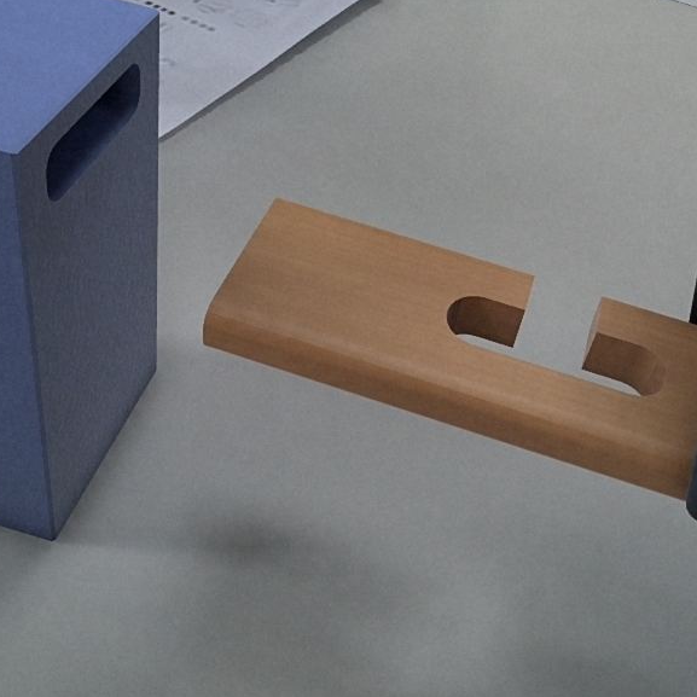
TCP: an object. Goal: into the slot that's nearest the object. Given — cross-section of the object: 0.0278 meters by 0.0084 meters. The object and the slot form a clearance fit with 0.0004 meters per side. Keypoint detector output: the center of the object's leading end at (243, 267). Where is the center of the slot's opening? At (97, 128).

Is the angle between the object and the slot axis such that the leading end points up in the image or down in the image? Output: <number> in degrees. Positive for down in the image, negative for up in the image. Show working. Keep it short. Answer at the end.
Leading end at (243, 267)
50 mm back along its center line: (575, 372)
If it were straight, that would be at (577, 360)
The difference has a component of 10.9 px down in the image
At about 7.08 px/mm, that's 10.9 / 7.08 = 1.5 mm
Its rear end leans asin(1.5 / 50) = 2° that way, so its leading end points up in the image
Answer: -2
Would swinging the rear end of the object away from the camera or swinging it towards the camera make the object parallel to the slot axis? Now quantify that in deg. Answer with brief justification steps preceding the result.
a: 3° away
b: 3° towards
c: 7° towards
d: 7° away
Leading end at (243, 267)
50 mm back along its center line: (575, 372)
If it were straight, that would be at (577, 360)
The difference has a component of 2.5 px towards the camera
At about 1.05 px/mm, that's 2.5 / 1.05 = 2.4 mm
Its rear end leans asin(2.4 / 50) = 3° that way, so its leading end points away from the camera
Answer: a
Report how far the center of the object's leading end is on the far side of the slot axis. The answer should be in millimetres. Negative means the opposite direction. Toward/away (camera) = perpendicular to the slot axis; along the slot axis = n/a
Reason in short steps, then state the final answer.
Leading end at (243, 267), slot at (97, 128)
Gap along the axis ≈ 24.5 mm
Pushed straight in, it lands at (86, 224)
Its miss has a component of 15.4 px away from the camera
Scale that way ≈ 2.71 px/mm
Offset = 15.4 / 2.71 = 5.7 mm
Answer: +5.7
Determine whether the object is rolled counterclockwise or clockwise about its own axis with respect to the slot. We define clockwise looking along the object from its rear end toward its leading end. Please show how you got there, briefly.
Across its leading end, its midline runs from (202, 335) to (279, 209)
Matched to the slot, that would run from (202, 329) to (279, 214)
So it's rolled about 5° counterclockwise
Answer: Counterclockwise
